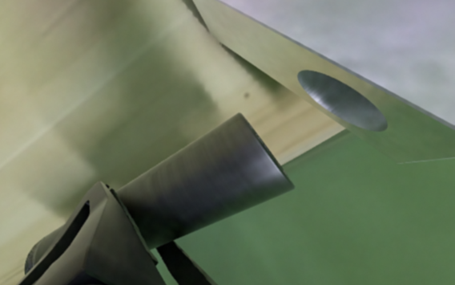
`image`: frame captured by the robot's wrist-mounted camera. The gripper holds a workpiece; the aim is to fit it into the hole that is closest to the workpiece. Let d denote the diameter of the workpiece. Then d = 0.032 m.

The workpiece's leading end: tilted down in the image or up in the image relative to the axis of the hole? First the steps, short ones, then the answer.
Leading end at (266, 147)
50 mm back along its center line: (162, 202)
If it were straight, that would be at (172, 223)
The difference has a component of 22.9 px up in the image
At about 2.36 px/mm, that's 22.9 / 2.36 = 9.7 mm
Its rear end leans asin(9.7 / 50) = 11° that way, so its leading end points down in the image
Final answer: Down

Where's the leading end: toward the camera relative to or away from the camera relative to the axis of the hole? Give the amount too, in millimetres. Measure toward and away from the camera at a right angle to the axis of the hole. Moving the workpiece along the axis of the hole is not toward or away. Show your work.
Leading end at (266, 147), hole at (336, 100)
Gap along the axis ≈ 29.3 mm
Pushed straight in, it lands at (341, 86)
Its miss has a component of 15.5 px toward the camera
Scale that way ≈ 1.15 px/mm
Offset = 15.5 / 1.15 = 13.5 mm
Final answer: 13.5 mm toward

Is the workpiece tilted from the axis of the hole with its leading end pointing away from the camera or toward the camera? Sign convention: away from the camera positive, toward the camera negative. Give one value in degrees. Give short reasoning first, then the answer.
Leading end at (266, 147)
50 mm back along its center line: (162, 202)
If it were straight, that would be at (172, 223)
The difference has a component of 1.7 px away from the camera
At about 1.08 px/mm, that's 1.7 / 1.08 = 1.6 mm
Its rear end leans asin(1.6 / 50) = 2° that way, so its leading end points toward the camera
Final answer: -2
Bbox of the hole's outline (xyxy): [297, 70, 387, 131]
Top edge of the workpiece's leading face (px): (240, 112)
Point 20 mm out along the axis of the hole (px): (290, 136)
